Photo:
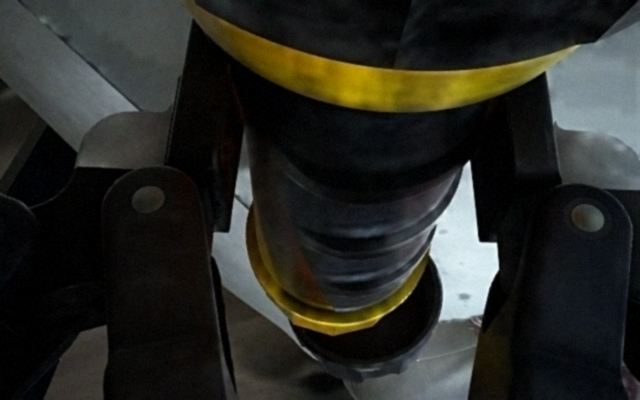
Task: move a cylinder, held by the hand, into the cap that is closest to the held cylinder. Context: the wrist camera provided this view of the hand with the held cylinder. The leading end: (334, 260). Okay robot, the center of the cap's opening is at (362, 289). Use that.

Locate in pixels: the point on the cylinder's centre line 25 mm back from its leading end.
(338, 232)

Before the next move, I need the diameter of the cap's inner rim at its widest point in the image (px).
144

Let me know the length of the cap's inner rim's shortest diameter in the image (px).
131

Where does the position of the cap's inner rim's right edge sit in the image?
(435, 284)

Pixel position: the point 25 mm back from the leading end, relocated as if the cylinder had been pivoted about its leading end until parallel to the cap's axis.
(329, 218)

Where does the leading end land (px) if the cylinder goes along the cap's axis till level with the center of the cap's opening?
(337, 288)

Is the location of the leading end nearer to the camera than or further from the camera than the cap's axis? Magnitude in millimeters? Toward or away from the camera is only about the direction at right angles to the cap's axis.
1.1 mm further

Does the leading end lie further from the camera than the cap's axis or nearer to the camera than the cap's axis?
further

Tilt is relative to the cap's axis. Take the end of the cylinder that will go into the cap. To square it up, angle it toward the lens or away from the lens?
Toward the lens

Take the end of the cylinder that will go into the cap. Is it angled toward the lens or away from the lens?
Away from the lens

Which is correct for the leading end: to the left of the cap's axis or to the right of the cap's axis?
left

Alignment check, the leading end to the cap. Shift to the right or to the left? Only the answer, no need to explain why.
right

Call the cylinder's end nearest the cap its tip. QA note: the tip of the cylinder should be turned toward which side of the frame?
Right

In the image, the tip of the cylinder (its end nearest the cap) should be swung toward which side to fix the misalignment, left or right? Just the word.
right

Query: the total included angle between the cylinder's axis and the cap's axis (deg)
11
